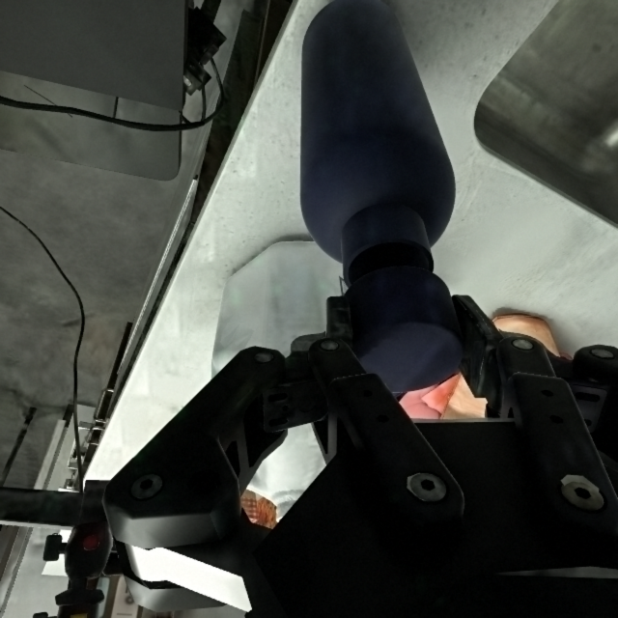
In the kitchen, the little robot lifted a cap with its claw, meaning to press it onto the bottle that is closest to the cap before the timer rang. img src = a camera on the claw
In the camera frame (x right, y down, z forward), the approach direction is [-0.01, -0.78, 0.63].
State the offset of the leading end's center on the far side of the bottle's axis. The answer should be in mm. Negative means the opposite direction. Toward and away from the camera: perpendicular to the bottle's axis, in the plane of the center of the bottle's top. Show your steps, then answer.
Leading end at (394,304), bottle at (388,272)
Gap along the axis ≈ 14.2 mm
Pushed straight on, it lands at (390,278)
Its miss has a component of 6.6 px away from the camera
Scale that way ≈ 1.65 px/mm
Offset = 6.6 / 1.65 = 4.0 mm
So: 4.0

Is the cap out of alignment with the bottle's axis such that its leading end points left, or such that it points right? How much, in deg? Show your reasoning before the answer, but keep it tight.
Leading end at (394,304)
20 mm back along its center line: (401,345)
If it were straight, that would be at (401,347)
The difference has a component of 0.1 px left
At about 2.8 px/mm, that's 0.1 / 2.8 = 0.0 mm
Its tail end leans asin(0.0 / 20) = 0° that way
So: 0 degrees

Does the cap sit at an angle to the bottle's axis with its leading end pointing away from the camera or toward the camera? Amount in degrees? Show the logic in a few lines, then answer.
If it were straight, the cap would be seen about 51° from end-on
It's seen about 48° from end-on
Its tail end leans 51 - 48 = 3° toward the camera, so its leading end points away from the camera
So: 3 degrees away

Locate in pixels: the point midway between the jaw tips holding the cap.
(395,316)

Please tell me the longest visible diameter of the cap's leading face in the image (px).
110

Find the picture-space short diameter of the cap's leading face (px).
73

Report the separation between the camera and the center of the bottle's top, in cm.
18.3 cm

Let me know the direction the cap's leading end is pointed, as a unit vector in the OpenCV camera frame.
[0.01, -0.74, 0.68]
